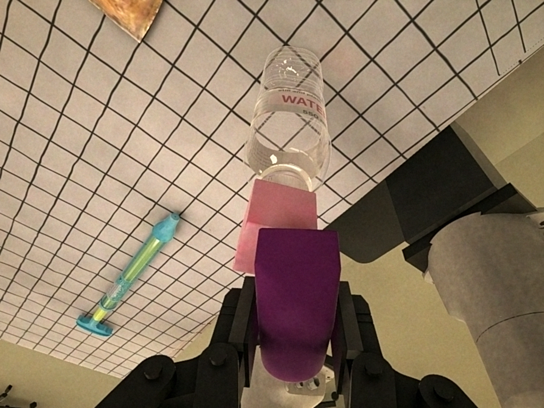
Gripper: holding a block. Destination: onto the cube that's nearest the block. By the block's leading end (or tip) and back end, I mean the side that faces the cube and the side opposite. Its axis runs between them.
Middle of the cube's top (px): (272, 256)
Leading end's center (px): (295, 273)
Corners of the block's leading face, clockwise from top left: (258, 226), (338, 229), (323, 309), (263, 306)
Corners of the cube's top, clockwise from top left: (245, 221), (319, 239), (295, 284), (231, 270)
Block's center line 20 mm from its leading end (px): (294, 314)
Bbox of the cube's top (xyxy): [231, 221, 319, 284]
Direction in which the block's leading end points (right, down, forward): [0.08, -0.70, 0.71]
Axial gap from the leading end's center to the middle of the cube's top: 9.6 mm
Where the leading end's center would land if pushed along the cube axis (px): (295, 257)
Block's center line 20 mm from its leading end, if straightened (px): (294, 313)

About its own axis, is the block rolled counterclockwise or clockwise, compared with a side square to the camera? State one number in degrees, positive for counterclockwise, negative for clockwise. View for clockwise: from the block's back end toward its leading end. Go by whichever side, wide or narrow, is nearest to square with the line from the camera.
-1

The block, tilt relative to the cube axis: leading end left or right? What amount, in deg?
Right, 1°

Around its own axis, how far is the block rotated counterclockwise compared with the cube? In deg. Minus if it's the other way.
+15

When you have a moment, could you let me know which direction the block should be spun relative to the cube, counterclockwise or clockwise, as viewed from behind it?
Clockwise

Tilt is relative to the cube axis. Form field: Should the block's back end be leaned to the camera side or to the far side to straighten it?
The back end should be leaned 4° to the camera side.
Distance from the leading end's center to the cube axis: 11.0 mm
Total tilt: 4°
